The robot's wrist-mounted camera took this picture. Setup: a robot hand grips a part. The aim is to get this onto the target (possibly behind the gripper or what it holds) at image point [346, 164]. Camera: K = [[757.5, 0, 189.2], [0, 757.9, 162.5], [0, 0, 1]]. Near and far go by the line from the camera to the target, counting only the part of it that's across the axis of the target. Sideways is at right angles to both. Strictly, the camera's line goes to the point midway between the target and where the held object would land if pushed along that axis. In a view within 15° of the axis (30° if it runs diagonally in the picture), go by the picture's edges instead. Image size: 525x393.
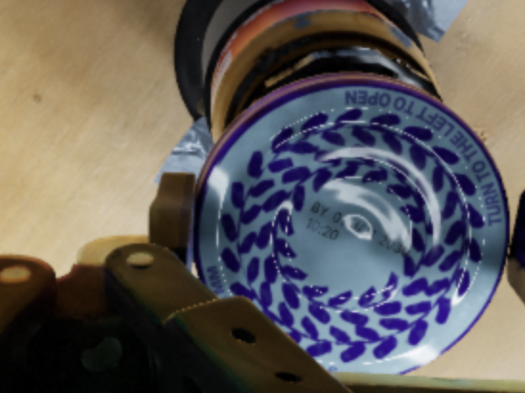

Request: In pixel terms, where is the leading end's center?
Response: [343, 226]

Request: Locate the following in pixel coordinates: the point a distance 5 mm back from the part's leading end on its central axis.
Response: [347, 233]

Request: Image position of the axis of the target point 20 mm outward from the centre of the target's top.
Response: [360, 192]

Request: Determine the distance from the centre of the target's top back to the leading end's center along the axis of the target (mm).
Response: 42.5 mm

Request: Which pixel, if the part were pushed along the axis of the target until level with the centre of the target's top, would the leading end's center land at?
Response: [318, 160]

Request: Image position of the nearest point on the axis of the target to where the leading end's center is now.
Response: [378, 231]

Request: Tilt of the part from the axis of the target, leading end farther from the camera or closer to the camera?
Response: Farther

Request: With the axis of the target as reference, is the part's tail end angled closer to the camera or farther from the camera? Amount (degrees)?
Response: Closer, 8°

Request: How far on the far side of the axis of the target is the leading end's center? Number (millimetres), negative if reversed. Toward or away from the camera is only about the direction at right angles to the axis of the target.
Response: -4.1

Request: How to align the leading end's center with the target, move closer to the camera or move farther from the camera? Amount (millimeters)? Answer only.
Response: Farther, 4.1 mm
